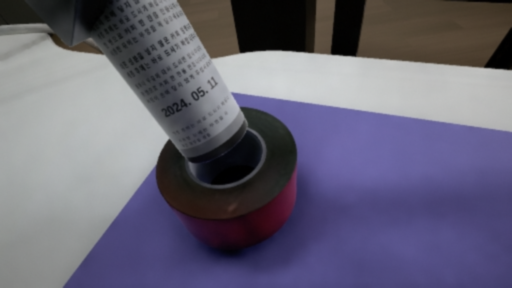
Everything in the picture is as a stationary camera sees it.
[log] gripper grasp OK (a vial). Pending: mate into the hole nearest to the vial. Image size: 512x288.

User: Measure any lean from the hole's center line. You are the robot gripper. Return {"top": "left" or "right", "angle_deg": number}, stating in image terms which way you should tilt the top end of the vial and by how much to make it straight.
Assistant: {"top": "right", "angle_deg": 15}
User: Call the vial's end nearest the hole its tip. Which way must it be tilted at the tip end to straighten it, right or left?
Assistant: left
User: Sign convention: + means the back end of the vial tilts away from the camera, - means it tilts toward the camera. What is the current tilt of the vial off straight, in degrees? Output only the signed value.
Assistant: +22
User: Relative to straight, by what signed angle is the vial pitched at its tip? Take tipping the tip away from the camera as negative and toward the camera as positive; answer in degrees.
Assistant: +22°
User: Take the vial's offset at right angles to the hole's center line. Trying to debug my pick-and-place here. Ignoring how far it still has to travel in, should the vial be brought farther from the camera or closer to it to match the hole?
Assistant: Farther
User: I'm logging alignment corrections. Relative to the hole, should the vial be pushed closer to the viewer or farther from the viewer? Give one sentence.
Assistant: It should be pushed farther from the viewer.
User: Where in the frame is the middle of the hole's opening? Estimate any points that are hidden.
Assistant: (225, 153)
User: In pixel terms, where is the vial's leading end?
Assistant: (218, 142)
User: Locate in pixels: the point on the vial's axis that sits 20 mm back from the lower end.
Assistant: (184, 91)
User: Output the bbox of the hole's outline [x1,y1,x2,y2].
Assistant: [189, 127, 261, 184]
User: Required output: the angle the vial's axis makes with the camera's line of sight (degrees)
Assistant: 68
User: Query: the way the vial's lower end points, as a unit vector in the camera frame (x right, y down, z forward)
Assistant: [0.46, 0.77, 0.45]
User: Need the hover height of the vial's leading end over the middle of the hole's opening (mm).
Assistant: 8
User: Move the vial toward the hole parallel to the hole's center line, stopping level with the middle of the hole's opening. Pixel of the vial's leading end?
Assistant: (223, 156)
